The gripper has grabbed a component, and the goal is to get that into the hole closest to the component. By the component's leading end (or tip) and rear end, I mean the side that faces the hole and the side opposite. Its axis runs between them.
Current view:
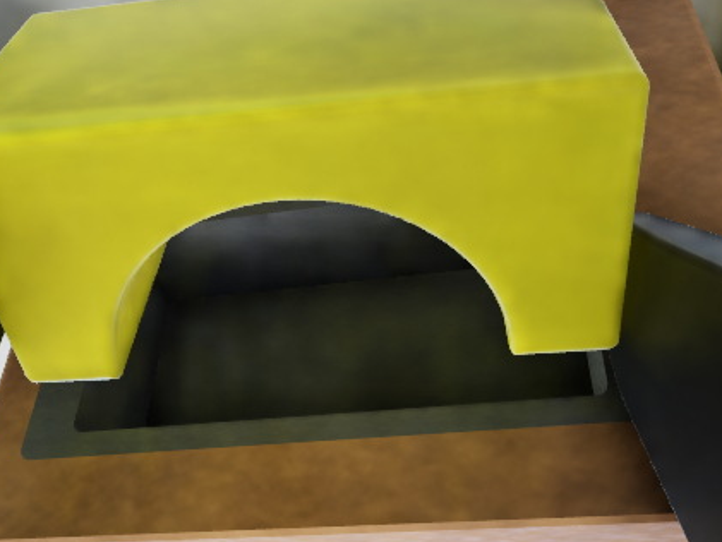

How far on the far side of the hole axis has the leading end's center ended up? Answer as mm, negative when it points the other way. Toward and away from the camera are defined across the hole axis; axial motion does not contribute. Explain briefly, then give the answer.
Leading end at (318, 279), hole at (327, 300)
Gap along the axis ≈ 7.9 mm
Pushed straight in, it lands at (334, 316)
Its miss has a component of 17.4 px closer to the camera
Scale that way ≈ 6.61 px/mm
Offset = 17.4 / 6.61 = 2.6 mm
=> -2.6
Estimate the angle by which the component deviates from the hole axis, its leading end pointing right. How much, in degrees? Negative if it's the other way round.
-10
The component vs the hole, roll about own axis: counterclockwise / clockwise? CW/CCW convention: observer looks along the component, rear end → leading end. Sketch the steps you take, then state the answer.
Across its leading end, its midline runs from (68, 295) to (589, 260)
Matched to the hole, that would run from (71, 288) to (591, 268)
So it's rolled about 2° counterclockwise
=> Counterclockwise
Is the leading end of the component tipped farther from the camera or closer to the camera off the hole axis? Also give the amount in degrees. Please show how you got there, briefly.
Leading end at (318, 279)
30 mm back along its center line: (279, 37)
If it were straight, that would be at (238, 84)
The difference has a component of 37.7 px farther from the camera
At about 6.63 px/mm, that's 37.7 / 6.63 = 5.7 mm
Its rear end leans asin(5.7 / 30) = 11° that way, so its leading end points closer to the camera
=> 11 degrees closer
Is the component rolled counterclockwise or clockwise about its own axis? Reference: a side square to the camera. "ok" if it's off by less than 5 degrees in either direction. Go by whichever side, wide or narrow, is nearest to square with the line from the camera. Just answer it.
Clockwise
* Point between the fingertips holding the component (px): (322, 235)
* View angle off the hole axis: 37 degrees
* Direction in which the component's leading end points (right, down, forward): [0.13, 0.80, 0.58]
